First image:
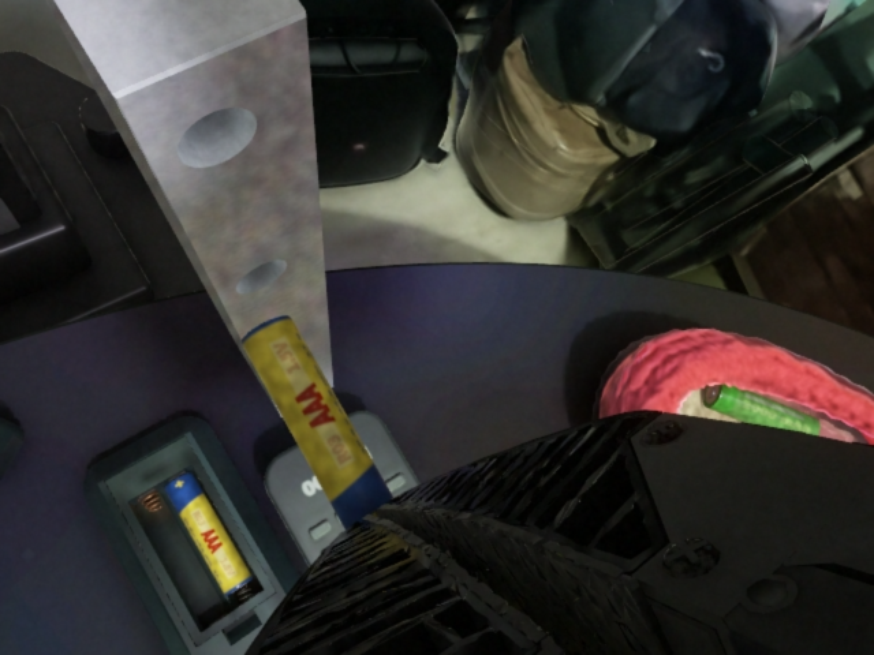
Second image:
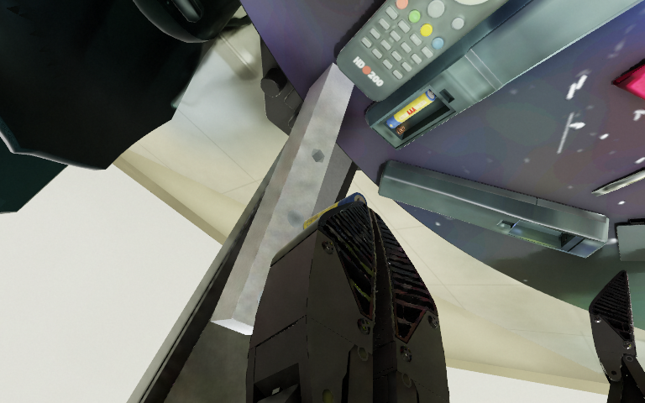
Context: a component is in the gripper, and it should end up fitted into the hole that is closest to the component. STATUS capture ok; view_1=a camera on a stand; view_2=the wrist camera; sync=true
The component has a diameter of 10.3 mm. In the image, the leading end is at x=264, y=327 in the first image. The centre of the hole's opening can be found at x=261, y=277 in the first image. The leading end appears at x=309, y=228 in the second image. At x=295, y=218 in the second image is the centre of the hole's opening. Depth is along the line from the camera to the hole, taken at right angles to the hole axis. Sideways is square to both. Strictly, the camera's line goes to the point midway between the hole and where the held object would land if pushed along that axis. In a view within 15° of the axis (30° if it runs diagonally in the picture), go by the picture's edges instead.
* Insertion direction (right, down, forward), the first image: [-0.55, -0.82, 0.18]
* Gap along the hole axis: 12.3 mm
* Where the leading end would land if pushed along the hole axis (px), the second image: x=299, y=233
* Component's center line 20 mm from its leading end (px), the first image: x=316, y=419
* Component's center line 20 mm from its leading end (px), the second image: x=330, y=217
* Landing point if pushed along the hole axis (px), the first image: x=232, y=275

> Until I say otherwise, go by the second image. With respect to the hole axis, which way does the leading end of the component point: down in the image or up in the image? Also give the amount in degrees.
1° down

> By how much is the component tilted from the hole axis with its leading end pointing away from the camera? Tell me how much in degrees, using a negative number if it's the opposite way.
-5
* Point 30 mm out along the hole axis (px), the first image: x=338, y=399

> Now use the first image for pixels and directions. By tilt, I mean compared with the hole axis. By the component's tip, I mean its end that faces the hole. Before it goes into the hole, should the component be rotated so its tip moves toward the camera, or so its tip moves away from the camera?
It should be rotated so its tip moves away from the camera.

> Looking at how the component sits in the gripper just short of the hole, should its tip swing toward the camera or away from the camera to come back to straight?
Its tip should swing 4° away from the camera.

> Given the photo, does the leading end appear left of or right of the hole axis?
Left

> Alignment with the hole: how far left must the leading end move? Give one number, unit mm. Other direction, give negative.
-4.7
